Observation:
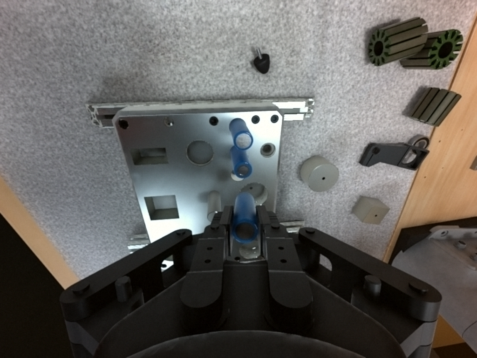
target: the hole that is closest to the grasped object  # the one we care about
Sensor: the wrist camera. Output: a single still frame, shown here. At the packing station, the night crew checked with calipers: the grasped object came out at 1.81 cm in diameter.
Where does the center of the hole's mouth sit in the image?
[238, 174]

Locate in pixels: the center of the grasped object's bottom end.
[244, 200]

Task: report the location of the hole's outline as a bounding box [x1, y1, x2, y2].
[231, 167, 245, 181]

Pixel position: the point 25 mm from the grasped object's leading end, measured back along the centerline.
[244, 210]

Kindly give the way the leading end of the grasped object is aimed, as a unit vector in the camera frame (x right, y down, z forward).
[0.03, -0.22, 0.97]

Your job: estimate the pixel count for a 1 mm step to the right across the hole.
0.8

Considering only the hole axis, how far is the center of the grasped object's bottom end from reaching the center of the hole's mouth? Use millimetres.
Unclear at this size: about 45 to 72 mm. A closer look would settle it.

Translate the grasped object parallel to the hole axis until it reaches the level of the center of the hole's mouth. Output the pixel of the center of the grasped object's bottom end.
[238, 173]

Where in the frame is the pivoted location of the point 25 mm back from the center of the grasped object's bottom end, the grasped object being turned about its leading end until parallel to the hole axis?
[248, 217]

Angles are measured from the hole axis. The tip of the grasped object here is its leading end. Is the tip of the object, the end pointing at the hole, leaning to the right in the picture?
Yes

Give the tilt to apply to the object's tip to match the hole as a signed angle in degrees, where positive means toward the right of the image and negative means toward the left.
-4°

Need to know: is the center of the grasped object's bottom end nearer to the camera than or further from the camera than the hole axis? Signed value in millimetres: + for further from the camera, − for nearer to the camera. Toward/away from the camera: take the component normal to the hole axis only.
-0.9

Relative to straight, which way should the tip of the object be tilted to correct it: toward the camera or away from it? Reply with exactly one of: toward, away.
toward

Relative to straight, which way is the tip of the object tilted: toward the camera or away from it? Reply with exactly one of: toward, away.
away
